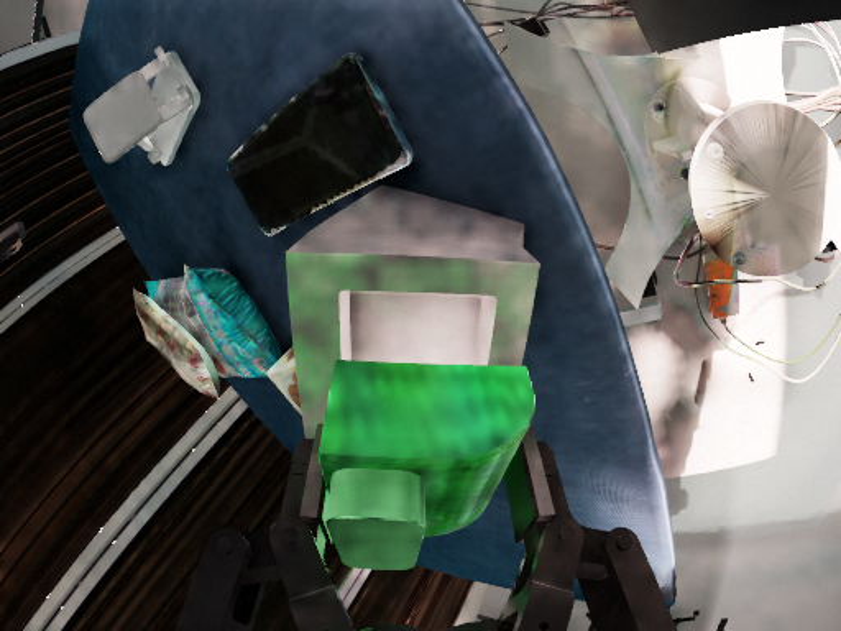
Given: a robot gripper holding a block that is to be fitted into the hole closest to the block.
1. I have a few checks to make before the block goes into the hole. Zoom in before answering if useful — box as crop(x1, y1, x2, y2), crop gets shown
crop(240, 161, 710, 631)
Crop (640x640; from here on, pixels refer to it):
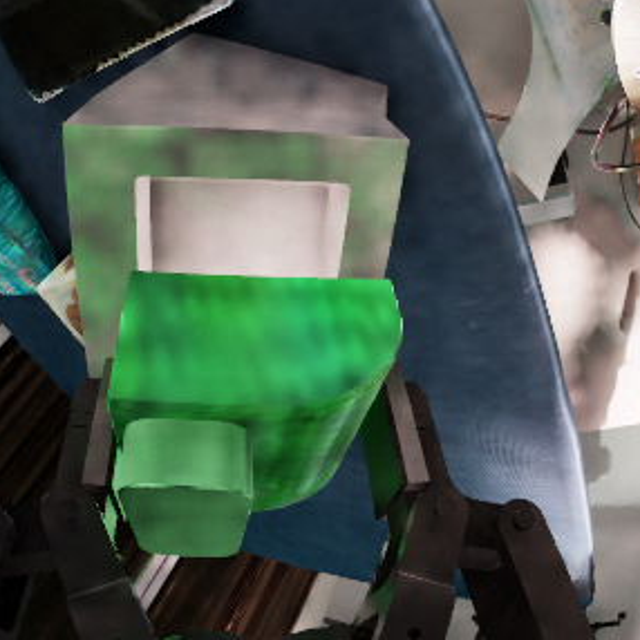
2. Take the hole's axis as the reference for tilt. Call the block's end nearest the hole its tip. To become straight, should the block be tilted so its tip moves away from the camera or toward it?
It should be tilted so its tip moves away from the camera.
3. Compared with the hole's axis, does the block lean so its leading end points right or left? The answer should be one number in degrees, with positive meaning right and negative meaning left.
1
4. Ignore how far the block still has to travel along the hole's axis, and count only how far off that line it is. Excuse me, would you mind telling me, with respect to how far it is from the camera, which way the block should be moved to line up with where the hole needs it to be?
Nearer the camera
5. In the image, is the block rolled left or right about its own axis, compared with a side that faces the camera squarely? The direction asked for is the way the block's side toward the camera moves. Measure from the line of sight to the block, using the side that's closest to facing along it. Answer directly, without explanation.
Right
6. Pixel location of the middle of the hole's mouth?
(238, 281)
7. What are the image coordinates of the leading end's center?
(251, 356)
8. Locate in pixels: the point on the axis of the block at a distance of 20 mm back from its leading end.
(253, 420)
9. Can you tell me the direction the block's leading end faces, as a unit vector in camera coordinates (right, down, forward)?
[-0.02, -0.63, 0.77]
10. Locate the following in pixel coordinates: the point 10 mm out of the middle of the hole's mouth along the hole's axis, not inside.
(239, 298)
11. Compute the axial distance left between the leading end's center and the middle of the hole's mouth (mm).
33.0
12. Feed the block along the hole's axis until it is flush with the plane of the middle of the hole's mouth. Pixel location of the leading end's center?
(247, 291)
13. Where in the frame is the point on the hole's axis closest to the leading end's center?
(240, 346)
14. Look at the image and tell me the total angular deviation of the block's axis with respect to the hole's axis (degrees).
15
